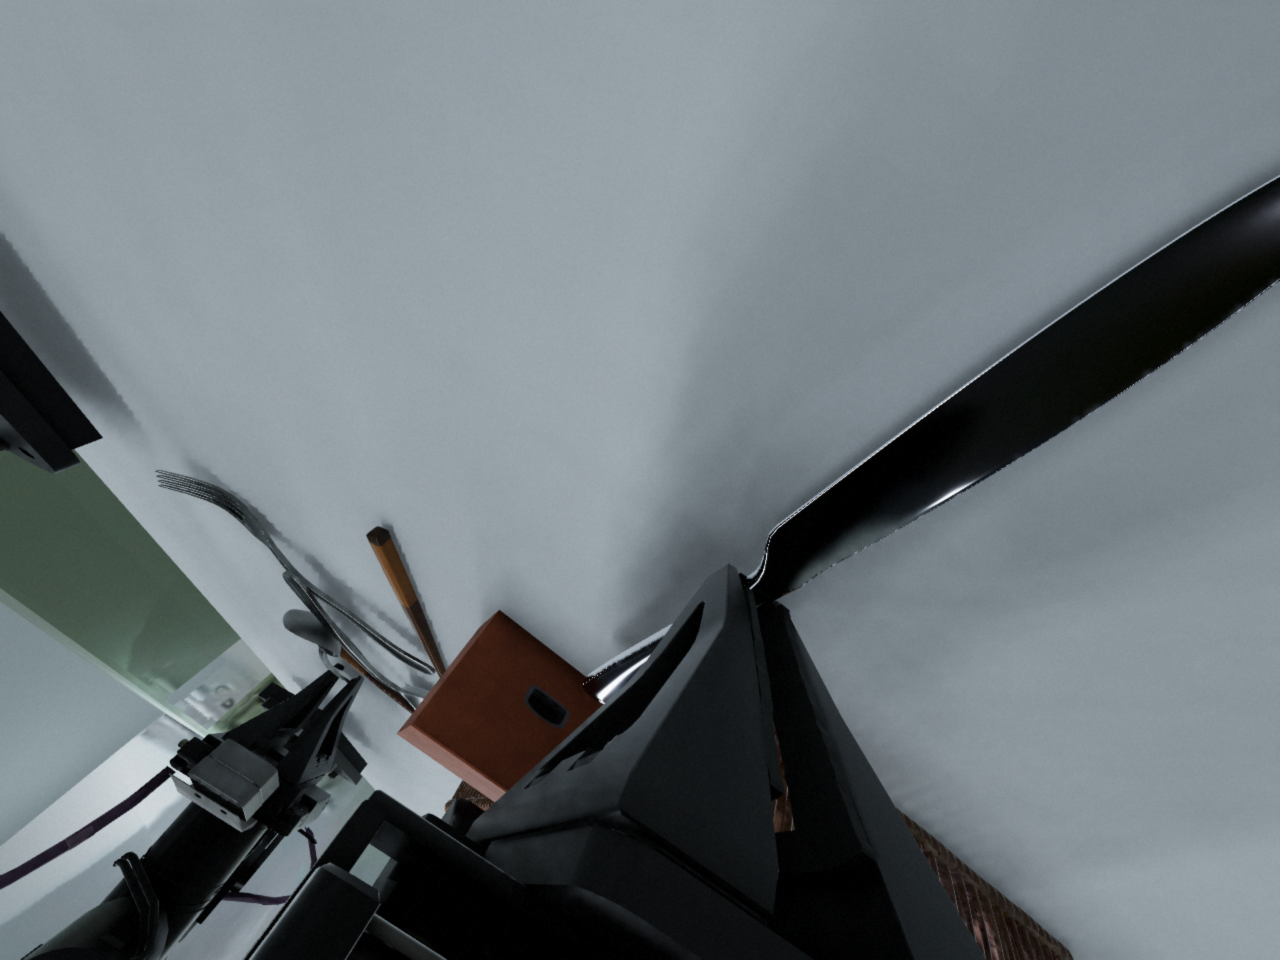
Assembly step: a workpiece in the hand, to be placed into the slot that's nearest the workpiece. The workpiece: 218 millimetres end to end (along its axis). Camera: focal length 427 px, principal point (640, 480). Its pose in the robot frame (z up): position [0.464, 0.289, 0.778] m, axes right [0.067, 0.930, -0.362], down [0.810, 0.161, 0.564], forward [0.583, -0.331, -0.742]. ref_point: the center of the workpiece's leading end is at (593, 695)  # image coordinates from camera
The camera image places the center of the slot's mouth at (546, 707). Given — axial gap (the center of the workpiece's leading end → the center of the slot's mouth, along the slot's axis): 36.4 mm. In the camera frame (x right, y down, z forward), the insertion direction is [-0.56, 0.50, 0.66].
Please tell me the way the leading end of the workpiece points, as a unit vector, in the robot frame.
[0.81, -0.58, 0.07]

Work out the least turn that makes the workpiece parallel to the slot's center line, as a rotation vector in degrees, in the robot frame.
[3, 3, -6]

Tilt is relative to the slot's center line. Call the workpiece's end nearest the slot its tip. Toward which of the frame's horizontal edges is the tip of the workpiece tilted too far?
Toward the bottom edge

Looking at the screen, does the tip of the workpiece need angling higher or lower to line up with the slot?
Higher

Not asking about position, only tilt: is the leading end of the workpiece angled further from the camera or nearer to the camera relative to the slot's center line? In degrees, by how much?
further, 1°

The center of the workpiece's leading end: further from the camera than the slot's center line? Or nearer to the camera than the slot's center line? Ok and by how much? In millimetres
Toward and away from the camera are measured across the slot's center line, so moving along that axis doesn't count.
further, 4.8 mm

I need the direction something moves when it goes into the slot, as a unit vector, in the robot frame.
[0.75, -0.66, 0.00]

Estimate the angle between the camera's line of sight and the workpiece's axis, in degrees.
30°

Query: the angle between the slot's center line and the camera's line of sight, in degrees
25°

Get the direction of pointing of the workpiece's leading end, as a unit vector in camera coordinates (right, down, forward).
[-0.51, 0.60, 0.62]

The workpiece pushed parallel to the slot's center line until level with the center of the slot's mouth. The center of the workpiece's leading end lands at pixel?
(556, 708)

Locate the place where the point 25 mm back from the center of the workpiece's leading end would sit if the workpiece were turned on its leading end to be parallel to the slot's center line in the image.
(625, 684)
